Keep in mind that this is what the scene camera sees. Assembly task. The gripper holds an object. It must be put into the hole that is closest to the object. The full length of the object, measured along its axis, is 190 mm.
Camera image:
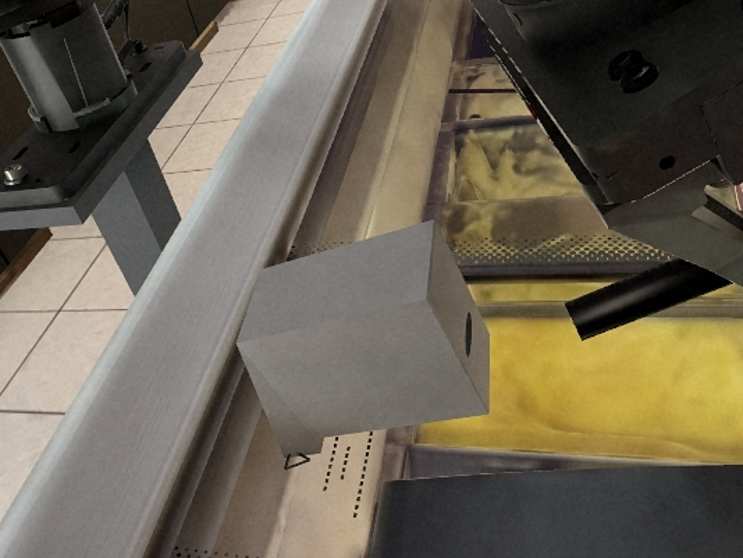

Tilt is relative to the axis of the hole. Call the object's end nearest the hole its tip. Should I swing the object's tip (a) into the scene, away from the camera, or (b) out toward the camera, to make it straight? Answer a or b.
a

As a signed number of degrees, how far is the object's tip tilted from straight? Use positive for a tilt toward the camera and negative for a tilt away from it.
+8°

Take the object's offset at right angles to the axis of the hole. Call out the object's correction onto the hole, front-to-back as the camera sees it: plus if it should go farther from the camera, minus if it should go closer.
-2.6 mm

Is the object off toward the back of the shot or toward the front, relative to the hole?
Toward the back

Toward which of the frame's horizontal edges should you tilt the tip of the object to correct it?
Toward the top edge
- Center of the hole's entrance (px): (468, 334)
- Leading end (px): (572, 321)
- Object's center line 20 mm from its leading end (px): (644, 293)
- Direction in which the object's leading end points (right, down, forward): [-0.87, 0.38, 0.32]

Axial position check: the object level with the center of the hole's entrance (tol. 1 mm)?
No
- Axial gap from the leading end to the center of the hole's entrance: 29.1 mm
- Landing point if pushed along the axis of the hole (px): (472, 341)
